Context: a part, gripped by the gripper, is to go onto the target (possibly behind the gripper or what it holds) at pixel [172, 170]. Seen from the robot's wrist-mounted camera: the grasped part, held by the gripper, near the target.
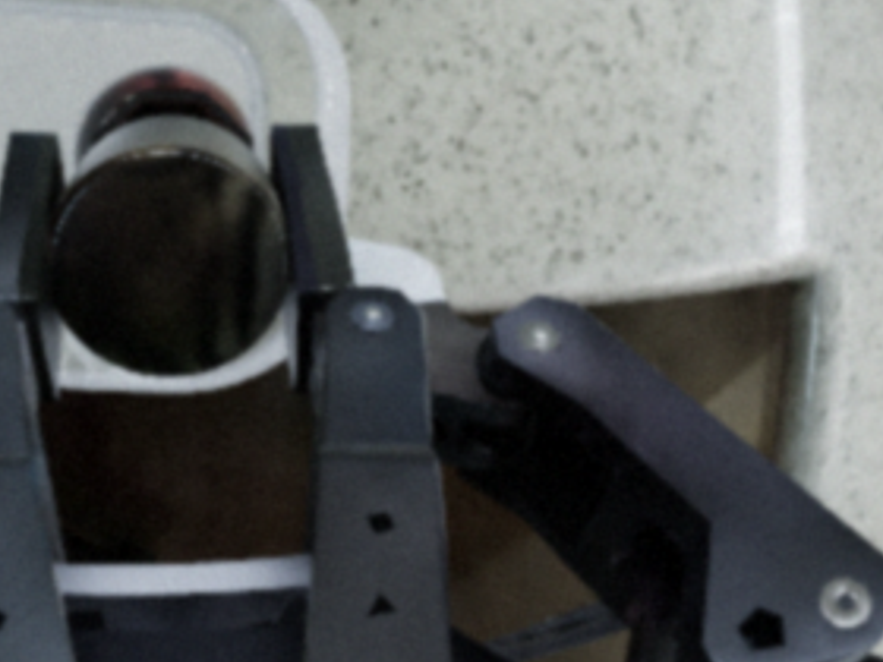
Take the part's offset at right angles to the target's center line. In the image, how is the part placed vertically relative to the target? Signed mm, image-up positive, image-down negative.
-7.6 mm
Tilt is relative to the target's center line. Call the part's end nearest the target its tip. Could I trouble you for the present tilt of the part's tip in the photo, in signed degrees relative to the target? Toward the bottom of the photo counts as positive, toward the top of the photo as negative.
-10°
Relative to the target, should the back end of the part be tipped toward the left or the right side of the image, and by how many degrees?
Toward the right side, 2 degrees
